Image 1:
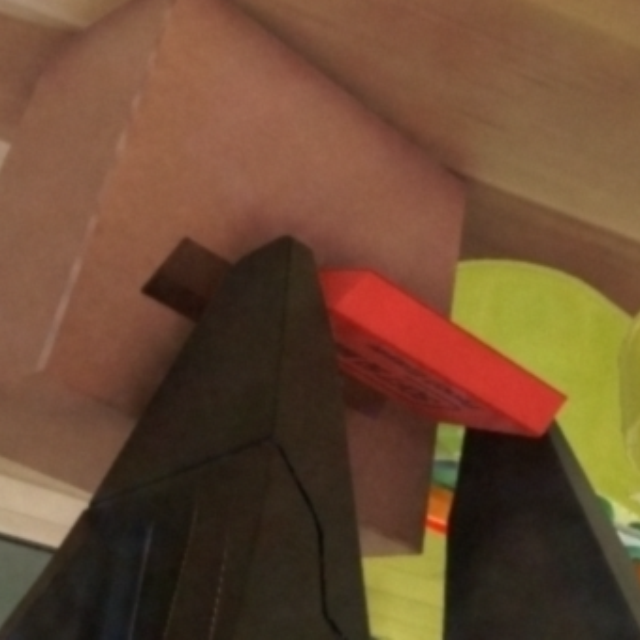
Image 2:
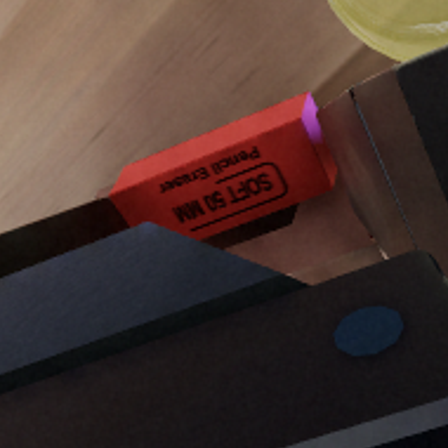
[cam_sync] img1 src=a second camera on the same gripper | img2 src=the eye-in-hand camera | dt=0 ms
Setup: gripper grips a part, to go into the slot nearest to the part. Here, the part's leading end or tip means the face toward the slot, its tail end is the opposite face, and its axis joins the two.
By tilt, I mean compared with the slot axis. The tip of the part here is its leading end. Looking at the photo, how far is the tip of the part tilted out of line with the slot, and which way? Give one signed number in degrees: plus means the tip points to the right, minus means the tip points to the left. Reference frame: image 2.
3°
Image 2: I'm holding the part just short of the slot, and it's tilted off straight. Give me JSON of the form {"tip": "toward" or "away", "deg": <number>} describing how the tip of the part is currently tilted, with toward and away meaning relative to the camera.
{"tip": "away", "deg": 13}
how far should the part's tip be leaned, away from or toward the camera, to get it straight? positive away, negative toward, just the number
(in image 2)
-13°
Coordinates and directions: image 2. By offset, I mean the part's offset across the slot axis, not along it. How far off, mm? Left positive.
-11.3 mm
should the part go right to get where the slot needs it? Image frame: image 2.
no
